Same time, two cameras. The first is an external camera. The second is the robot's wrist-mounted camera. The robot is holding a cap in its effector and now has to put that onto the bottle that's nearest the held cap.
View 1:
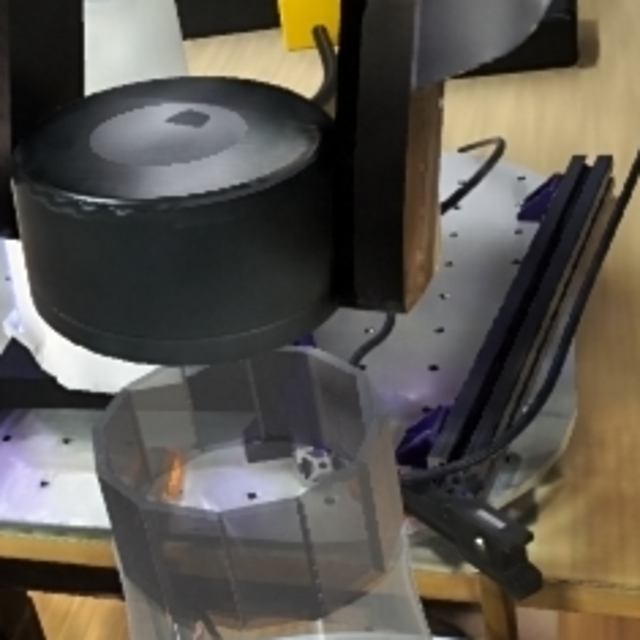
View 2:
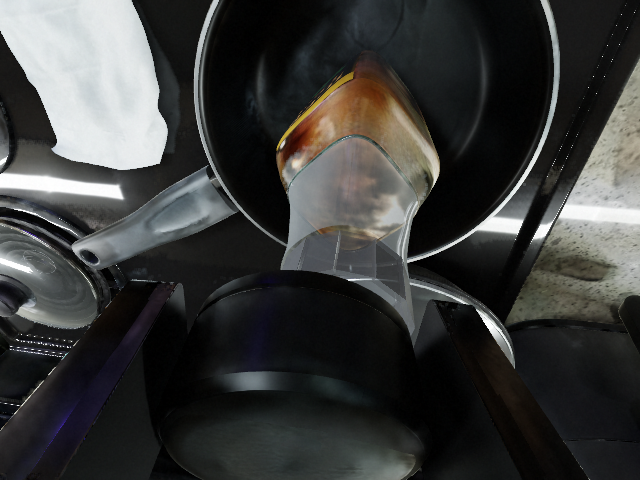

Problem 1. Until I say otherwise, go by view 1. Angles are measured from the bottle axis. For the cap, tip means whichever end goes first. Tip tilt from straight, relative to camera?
2° away from the camera.

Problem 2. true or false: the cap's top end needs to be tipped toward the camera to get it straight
false

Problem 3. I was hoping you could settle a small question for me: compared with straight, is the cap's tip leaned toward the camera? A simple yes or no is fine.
No

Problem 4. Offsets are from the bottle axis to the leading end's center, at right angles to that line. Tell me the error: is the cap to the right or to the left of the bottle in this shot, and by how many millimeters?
To the left, 1.9 millimeters

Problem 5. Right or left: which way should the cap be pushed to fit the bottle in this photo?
It should be pushed to the right.

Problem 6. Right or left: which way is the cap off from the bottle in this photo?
It's off to the left.

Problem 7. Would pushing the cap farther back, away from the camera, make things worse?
Yes

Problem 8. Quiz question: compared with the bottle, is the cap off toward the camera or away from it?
Away from it

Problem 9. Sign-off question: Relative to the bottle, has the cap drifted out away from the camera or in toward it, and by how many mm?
Out away from the camera, 11.7 mm

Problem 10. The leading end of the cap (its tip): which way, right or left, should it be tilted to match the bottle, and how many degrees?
Right, 6°
